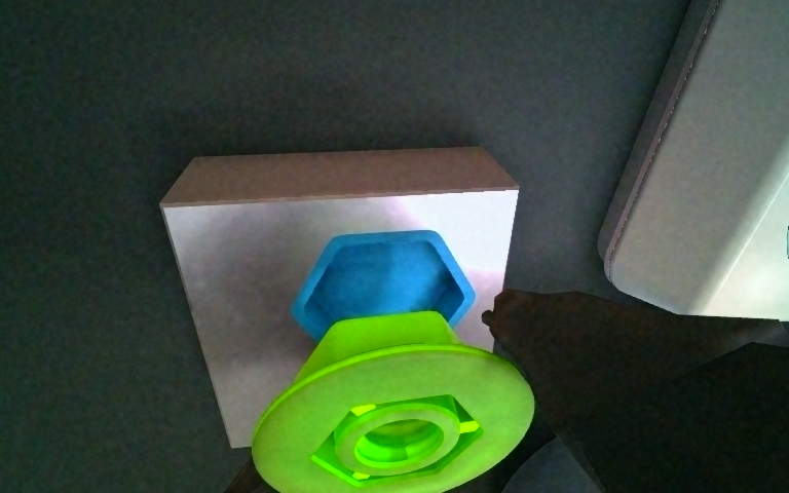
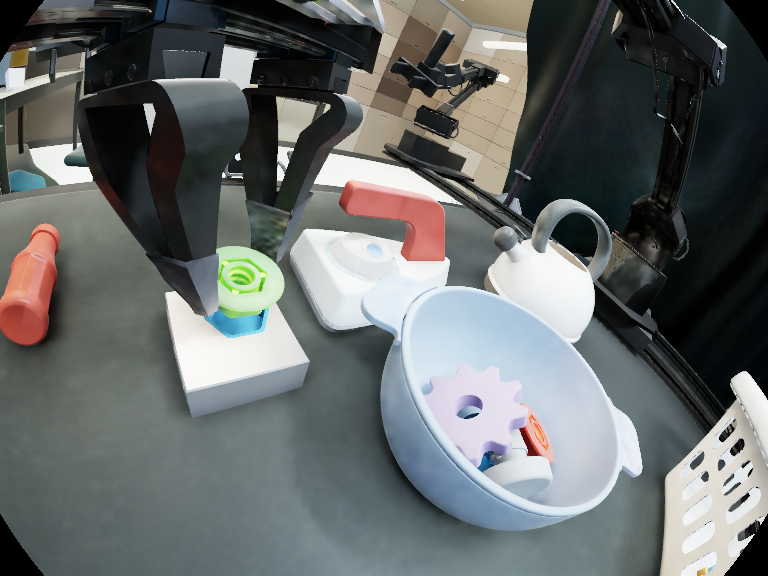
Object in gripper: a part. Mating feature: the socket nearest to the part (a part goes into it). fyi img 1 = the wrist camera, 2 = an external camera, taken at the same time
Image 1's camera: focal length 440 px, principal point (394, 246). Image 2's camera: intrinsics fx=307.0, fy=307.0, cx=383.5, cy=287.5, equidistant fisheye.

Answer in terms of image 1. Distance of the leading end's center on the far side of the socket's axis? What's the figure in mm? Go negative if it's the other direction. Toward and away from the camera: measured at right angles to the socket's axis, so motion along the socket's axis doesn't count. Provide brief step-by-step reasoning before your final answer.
Image 1: leading end at (385, 369), socket at (385, 304)
Image 2: leading end at (237, 294), socket at (237, 312)
Let g be the gap along the axis, d the offset away from image 1's camera, and s the offset to the right in image 1
s ≈ -1.7 mm
In image 1 it looks 9.5 mm out along the axis: 0.63 g + 0.78 d + 0.01 s = 9.5
In image 2 it looks 7.5 mm out along the axis: 0.72 g - 0.62 d + 0.31 s = 7.5
Solving: g = 12.8 mm, d = 1.9 mm
Answer: 1.9
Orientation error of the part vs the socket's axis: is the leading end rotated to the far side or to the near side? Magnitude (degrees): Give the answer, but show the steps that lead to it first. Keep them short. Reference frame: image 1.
If it were straight, the part would be seen about 47° from end-on
It's seen about 54° from end-on
Its tail end leans 54 - 47 = 7° to the far side, so its leading end points to the near side
Answer: 7° to the near side
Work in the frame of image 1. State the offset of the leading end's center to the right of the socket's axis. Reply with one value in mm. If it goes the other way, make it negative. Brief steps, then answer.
Leading end at (385, 369), socket at (385, 304)
Gap along the axis ≈ 12.8 mm
Pushed straight in, it lands at (377, 314)
Its miss has a component of 9.9 px left
Scale that way ≈ 5.75 px/mm
Offset = 9.9 / 5.75 = 1.7 mm
Answer: -1.7
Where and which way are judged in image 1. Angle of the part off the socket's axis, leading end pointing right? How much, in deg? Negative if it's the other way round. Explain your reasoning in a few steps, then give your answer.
Leading end at (385, 369)
10 mm back along its center line: (397, 431)
If it were straight, that would be at (394, 426)
The difference has a component of 1.8 px right
At about 7.6 px/mm, that's 1.8 / 7.6 = 0.2 mm
Its tail end leans asin(0.2 / 10) = 1° that way, so its leading end points left
Answer: -1
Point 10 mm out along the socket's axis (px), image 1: (393, 344)
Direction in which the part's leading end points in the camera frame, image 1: [-0.17, -0.61, 0.78]
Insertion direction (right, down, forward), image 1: [-0.13, -0.51, 0.85]
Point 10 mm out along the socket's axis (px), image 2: (238, 296)
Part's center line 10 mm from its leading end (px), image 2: (240, 278)
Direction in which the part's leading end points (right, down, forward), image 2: [-0.46, 0.69, 0.56]
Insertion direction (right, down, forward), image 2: [-0.36, 0.77, 0.53]
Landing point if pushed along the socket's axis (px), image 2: (235, 316)
